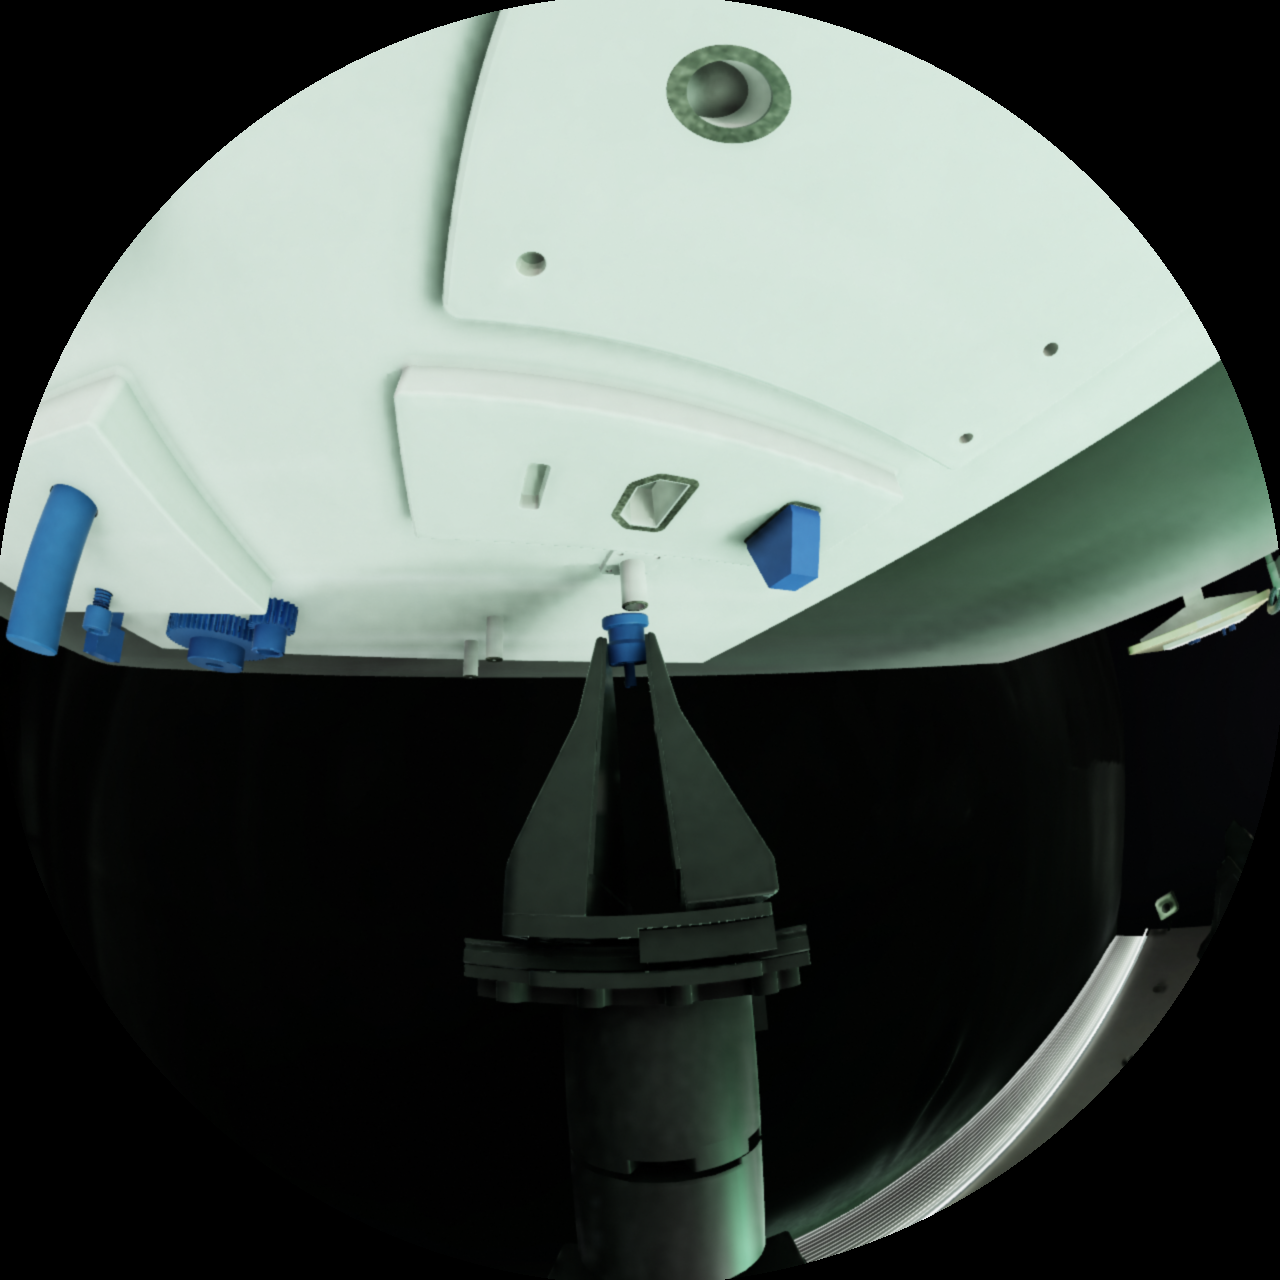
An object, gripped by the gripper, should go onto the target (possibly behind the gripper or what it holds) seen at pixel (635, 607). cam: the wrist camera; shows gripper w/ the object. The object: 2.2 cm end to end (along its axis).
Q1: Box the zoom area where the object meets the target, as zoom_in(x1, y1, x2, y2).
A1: zoom_in(560, 550, 710, 700)
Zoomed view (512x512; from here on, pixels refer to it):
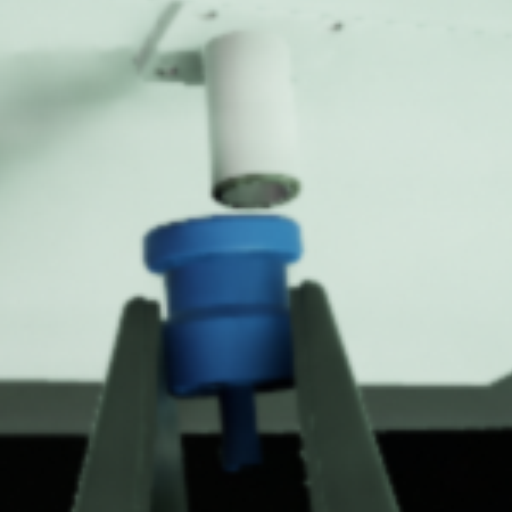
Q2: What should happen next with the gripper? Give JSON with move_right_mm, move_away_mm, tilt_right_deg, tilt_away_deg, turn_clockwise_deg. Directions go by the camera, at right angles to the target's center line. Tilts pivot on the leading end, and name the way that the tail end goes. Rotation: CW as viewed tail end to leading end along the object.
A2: {"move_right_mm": 3.5, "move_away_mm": 0.3, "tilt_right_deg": -1, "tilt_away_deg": -8, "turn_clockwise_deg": 0}
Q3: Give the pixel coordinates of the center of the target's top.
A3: (257, 195)
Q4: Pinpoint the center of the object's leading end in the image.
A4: (221, 228)
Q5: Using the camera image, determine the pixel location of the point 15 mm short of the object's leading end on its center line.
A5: (235, 390)
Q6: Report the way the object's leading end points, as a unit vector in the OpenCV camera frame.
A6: [-0.09, -0.99, 0.14]
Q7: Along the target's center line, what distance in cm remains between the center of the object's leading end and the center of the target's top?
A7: 0.30 cm
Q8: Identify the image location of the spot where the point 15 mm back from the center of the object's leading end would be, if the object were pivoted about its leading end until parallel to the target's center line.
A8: (232, 387)
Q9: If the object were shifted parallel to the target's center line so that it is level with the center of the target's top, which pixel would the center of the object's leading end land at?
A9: (218, 196)
